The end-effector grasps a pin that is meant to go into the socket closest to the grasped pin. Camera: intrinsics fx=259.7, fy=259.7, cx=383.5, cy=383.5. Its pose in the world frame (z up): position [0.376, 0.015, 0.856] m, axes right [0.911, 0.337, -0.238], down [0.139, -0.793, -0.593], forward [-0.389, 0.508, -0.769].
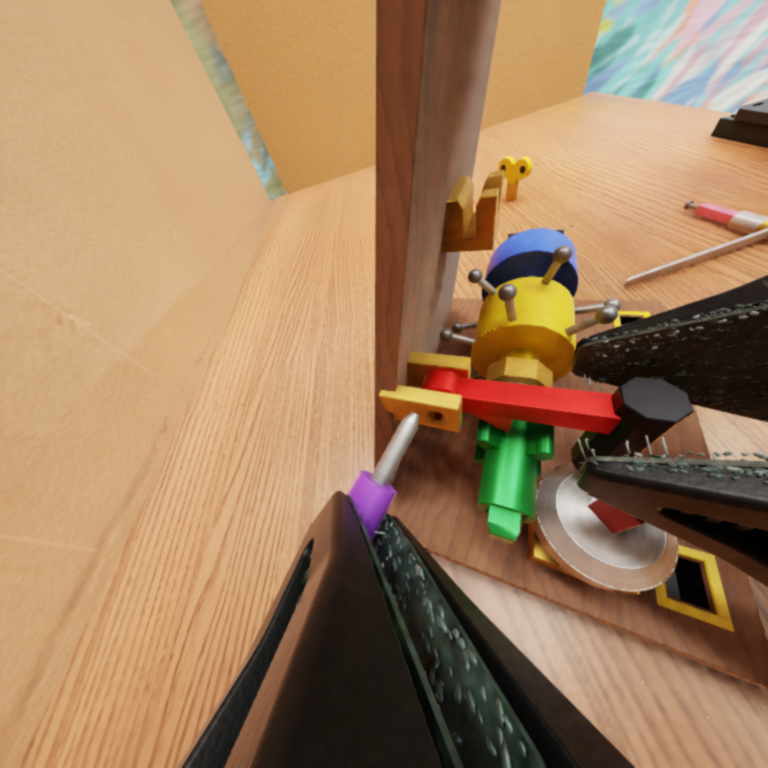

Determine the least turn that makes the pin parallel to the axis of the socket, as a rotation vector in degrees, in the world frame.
[-17, 0, 17]

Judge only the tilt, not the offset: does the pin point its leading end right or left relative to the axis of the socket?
right

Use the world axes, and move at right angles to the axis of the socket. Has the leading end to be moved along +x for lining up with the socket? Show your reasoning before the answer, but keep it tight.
Move right ≈ 6.8 mm, along [0.97, 0.00, -0.25]
Move to the far side ≈ 3.9 mm, along [-0.25, 0.00, -0.97]
x: 6.8 × 0.97 + 3.9 × -0.25 = 5.6 mm
Answer: yes

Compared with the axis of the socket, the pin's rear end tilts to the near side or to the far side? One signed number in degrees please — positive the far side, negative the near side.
+21

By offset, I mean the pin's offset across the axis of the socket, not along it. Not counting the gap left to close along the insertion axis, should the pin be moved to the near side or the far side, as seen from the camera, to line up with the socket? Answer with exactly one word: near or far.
far

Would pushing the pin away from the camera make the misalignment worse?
No

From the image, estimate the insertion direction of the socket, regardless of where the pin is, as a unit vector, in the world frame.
[0.00, 1.00, 0.00]
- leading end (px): (415,413)
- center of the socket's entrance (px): (435,417)
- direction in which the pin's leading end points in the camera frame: [0.49, -0.86, 0.13]
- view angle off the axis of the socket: 63°
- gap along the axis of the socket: 2.7 mm
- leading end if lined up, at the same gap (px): (433,424)
